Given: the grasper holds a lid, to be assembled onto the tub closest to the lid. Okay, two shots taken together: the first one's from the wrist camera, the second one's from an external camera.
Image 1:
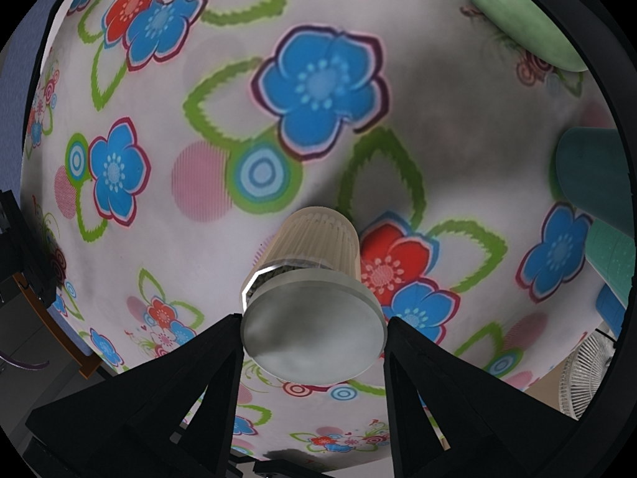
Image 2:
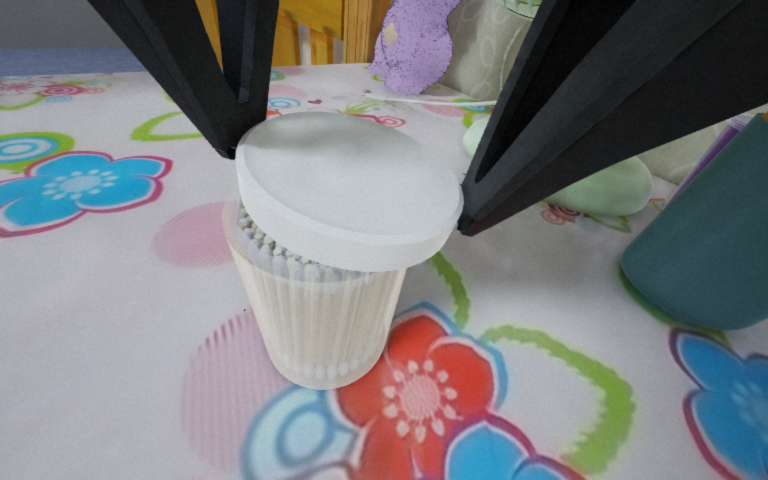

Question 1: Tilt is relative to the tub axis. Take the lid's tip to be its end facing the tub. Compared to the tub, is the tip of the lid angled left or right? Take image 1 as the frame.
Left.
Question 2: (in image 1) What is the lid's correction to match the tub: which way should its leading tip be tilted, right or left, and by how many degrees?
Right, 6 degrees
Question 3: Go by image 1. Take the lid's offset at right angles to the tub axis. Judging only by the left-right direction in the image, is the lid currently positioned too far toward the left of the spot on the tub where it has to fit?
No
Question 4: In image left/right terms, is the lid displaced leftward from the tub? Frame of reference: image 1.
No
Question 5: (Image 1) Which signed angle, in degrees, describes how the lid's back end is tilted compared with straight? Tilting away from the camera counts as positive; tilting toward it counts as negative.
-2°
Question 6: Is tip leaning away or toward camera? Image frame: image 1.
away
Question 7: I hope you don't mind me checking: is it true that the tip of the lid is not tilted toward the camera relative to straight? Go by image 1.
Yes
